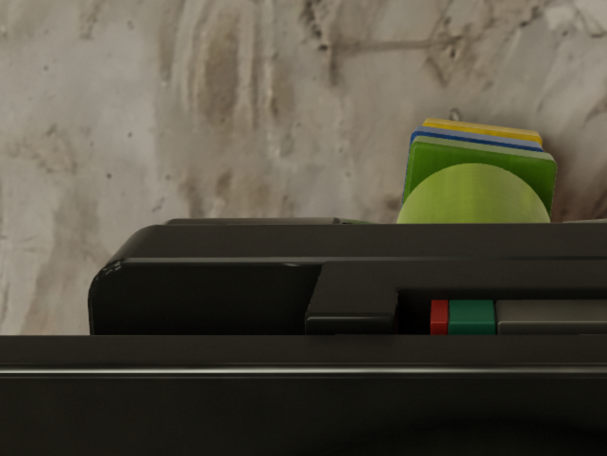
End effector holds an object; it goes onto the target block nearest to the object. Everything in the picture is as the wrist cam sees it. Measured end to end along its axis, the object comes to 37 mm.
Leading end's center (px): (473, 237)
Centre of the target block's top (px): (474, 224)
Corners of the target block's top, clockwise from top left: (409, 141), (557, 159), (539, 308), (392, 289)
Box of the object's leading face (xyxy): [395, 161, 551, 311]
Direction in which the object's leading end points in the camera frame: [0.04, -0.15, 0.99]
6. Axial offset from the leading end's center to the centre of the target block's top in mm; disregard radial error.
Unclear when looking along the axis: roughly 0 to 18 mm. A side view would help.
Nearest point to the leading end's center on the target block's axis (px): (474, 236)
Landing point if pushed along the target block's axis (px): (473, 225)
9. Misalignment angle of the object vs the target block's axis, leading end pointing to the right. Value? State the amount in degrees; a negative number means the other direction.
-1
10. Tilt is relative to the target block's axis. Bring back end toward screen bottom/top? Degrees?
Toward screen top, 9°
